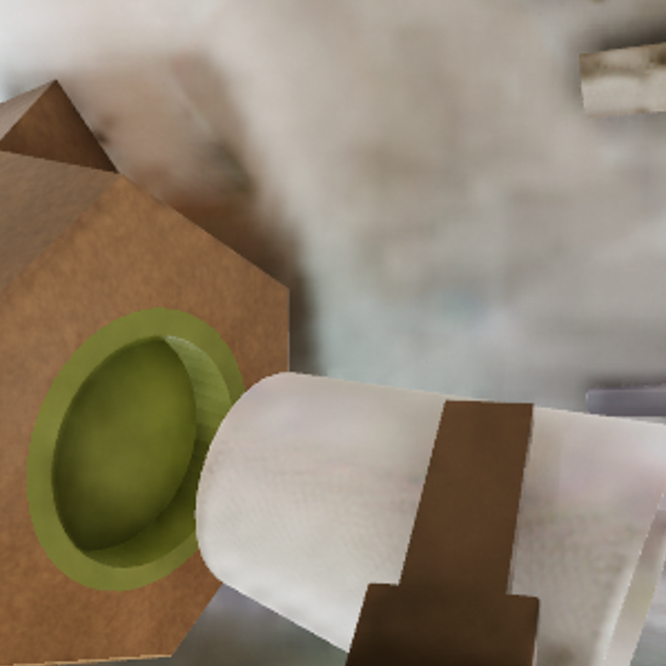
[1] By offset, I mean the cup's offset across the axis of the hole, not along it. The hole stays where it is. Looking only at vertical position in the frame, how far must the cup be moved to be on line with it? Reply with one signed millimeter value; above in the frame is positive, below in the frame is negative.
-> -3 mm
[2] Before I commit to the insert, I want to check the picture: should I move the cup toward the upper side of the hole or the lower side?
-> Move it toward the lower side in the picture.
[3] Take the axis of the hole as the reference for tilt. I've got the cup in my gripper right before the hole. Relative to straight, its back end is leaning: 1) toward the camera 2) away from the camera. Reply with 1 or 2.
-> 2
